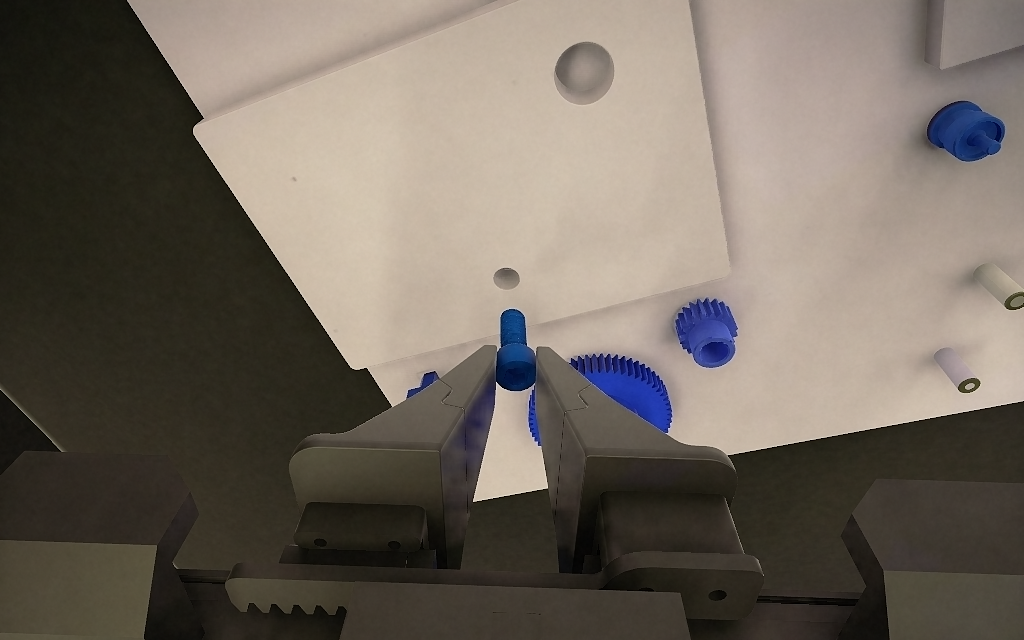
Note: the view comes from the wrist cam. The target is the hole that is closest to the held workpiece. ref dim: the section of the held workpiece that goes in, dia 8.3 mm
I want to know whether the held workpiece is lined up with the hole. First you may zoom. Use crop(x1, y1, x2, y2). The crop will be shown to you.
crop(440, 230, 600, 390)
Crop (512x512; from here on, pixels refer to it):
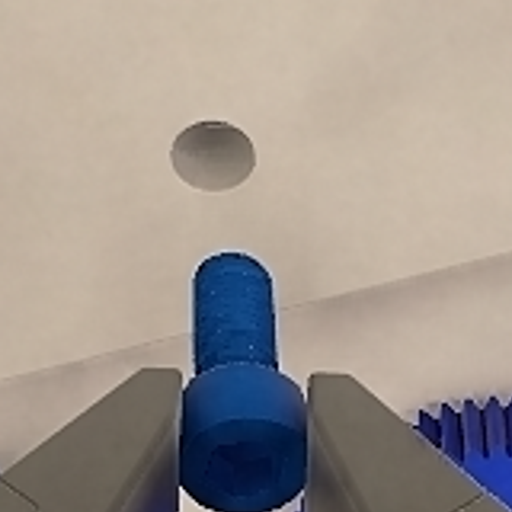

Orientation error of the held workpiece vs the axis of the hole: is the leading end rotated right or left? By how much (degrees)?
left, 4°

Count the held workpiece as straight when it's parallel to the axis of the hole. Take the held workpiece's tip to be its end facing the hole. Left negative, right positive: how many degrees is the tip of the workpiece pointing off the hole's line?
-4°

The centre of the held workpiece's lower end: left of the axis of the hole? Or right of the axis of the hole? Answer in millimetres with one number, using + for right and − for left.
3

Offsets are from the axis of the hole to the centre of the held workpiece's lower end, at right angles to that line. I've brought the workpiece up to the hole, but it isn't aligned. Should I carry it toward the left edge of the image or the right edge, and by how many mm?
The left edge, 3 mm
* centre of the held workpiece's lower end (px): [232, 282]
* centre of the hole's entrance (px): [212, 157]
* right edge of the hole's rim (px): [254, 161]
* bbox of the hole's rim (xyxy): [172, 122, 253, 191]
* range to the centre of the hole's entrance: 21.5 cm
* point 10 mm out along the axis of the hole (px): [208, 209]
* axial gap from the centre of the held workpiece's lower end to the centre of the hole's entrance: 21 mm
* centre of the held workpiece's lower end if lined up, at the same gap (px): [202, 271]
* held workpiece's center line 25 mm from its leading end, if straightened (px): [221, 445]
